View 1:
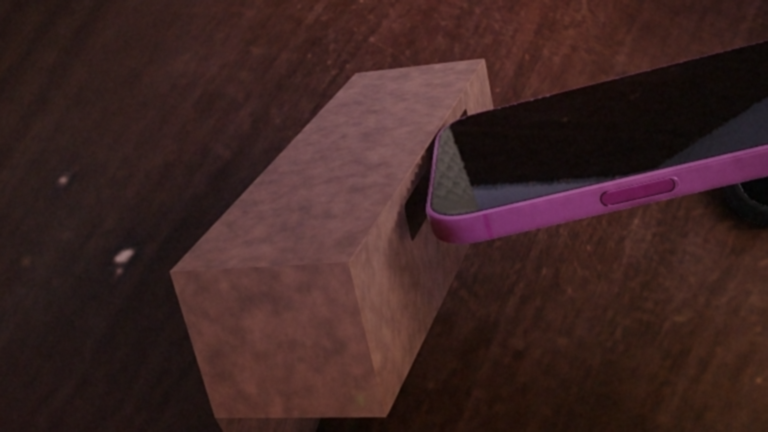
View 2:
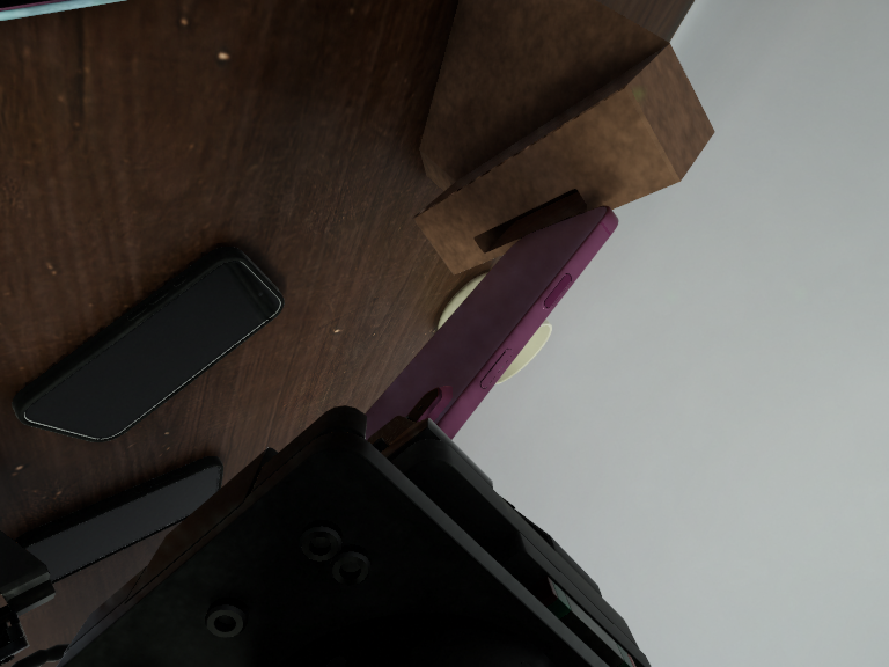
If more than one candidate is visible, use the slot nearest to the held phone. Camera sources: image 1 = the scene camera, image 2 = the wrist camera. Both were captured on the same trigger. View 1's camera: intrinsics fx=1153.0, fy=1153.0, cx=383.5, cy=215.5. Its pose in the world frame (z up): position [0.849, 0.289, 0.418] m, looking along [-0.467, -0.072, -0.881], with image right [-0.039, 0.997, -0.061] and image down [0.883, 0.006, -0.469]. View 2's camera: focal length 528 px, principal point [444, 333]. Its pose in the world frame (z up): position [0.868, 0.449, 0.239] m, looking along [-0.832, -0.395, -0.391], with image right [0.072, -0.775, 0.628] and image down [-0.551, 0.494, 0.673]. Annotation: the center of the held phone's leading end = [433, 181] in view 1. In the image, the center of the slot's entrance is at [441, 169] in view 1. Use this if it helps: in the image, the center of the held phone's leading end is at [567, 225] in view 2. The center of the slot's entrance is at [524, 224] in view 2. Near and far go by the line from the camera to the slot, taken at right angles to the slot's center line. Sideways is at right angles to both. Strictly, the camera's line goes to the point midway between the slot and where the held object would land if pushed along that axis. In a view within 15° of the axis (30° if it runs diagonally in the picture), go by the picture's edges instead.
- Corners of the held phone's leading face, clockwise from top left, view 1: [435, 130], [442, 153], [431, 241], [422, 214]
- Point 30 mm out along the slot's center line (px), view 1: [540, 161]
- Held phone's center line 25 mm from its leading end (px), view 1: [522, 160]
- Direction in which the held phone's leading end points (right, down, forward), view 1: [-0.95, 0.22, 0.21]
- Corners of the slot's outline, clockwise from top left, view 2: [472, 237], [576, 187], [588, 208], [483, 253]
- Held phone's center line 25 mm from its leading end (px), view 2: [539, 260]
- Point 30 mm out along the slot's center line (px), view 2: [494, 256]
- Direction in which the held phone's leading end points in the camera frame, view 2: [0.61, -0.71, 0.36]
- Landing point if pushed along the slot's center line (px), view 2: [573, 219]
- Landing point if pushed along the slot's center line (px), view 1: [412, 183]

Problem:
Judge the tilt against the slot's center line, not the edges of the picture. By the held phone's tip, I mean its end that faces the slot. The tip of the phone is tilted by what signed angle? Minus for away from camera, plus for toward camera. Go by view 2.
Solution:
+12°

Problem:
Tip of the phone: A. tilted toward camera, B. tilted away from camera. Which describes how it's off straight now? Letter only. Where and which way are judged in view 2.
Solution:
A

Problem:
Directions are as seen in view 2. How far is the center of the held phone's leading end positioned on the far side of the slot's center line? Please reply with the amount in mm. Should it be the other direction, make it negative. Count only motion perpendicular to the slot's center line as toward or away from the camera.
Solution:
-23

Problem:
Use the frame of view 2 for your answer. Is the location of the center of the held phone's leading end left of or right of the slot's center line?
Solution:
Right

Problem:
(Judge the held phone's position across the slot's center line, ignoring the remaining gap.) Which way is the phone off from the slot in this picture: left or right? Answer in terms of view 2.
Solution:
right

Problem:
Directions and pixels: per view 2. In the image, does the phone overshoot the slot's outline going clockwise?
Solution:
No.

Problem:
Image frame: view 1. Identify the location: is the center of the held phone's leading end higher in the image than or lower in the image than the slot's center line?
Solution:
Lower

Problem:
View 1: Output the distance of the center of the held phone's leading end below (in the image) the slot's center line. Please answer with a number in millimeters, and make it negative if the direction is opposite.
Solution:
3
